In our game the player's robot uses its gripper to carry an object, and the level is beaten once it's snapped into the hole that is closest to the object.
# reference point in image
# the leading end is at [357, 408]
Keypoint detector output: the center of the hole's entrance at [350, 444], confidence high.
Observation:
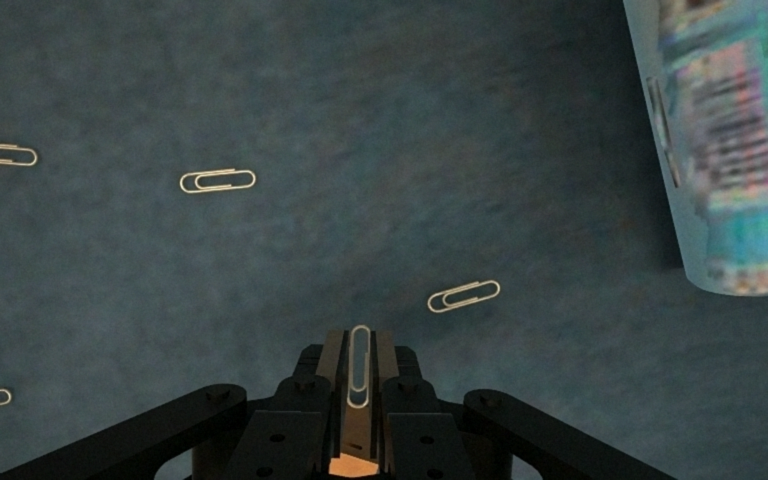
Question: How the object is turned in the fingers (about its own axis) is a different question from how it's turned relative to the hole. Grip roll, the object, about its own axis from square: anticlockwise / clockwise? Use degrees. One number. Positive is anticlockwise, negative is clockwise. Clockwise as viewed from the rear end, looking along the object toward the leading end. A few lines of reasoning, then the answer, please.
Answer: Across its leading end, its midline runs from [348, 408] to [366, 408]
Square in the fingers, that would run from [348, 408] to [366, 408]
So it's rolled about 0°
=> 0
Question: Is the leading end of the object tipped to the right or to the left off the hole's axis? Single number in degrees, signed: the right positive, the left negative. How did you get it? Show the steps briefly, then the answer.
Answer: Leading end at [357, 408]
20 mm back along its center line: [359, 350]
If it were straight, that would be at [376, 353]
The difference has a component of 16.7 px to the left
At about 3.1 px/mm, that's 16.7 / 3.1 = 5.4 mm
Its rear end leans asin(5.4 / 20) = 16° that way, so its leading end points to the right
=> 16
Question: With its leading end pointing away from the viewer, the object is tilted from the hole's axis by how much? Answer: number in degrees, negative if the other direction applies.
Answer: 3
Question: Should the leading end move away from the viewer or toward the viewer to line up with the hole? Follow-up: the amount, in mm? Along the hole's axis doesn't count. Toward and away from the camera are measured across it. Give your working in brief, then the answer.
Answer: Leading end at [357, 408], hole at [350, 444]
Gap along the axis ≈ 16.1 mm
Pushed straight in, it lands at [343, 451]
Its miss has a component of 8.8 px toward the viewer
Scale that way ≈ 1.67 px/mm
Offset = 8.8 / 1.67 = 5.3 mm
=> away, 5.3 mm
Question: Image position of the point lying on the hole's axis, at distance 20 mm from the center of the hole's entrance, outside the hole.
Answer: [367, 392]
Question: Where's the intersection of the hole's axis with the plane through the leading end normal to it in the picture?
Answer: [364, 402]
